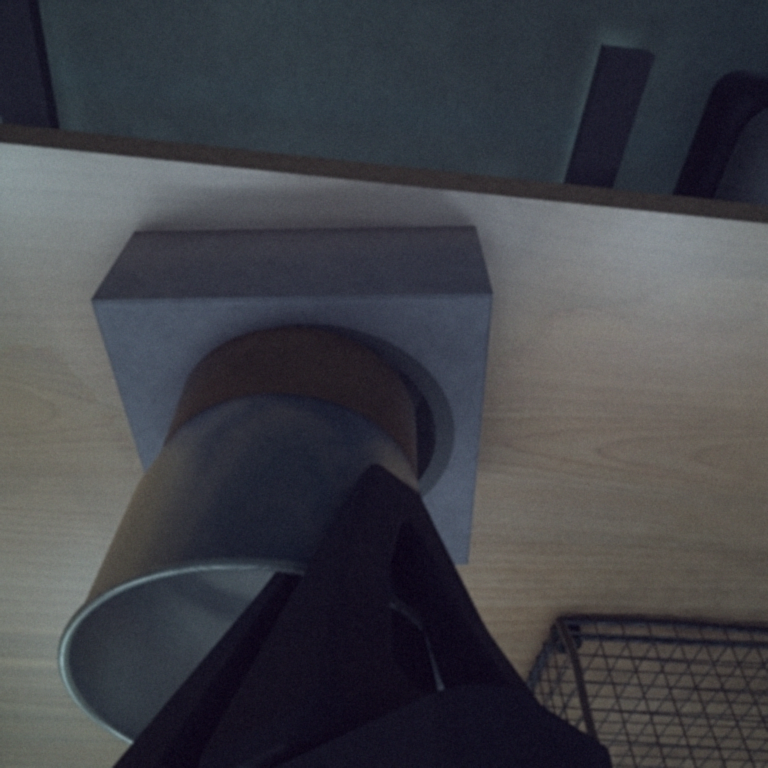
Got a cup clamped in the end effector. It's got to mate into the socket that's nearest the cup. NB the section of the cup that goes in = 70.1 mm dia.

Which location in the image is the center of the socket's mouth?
[317, 439]
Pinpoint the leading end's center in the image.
[298, 424]
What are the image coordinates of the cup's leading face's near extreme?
[308, 326]
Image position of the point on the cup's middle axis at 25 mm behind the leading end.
[289, 484]
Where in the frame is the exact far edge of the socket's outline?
[306, 519]
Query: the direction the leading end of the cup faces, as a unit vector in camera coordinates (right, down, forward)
[0.00, -0.60, 0.80]
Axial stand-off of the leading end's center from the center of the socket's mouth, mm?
1.4 mm
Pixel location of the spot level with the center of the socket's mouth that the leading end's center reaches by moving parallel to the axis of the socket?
[298, 421]
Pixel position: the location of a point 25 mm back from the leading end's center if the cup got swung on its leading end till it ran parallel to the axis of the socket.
[290, 485]
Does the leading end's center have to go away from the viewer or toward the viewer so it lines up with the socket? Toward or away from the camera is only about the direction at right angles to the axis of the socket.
Away
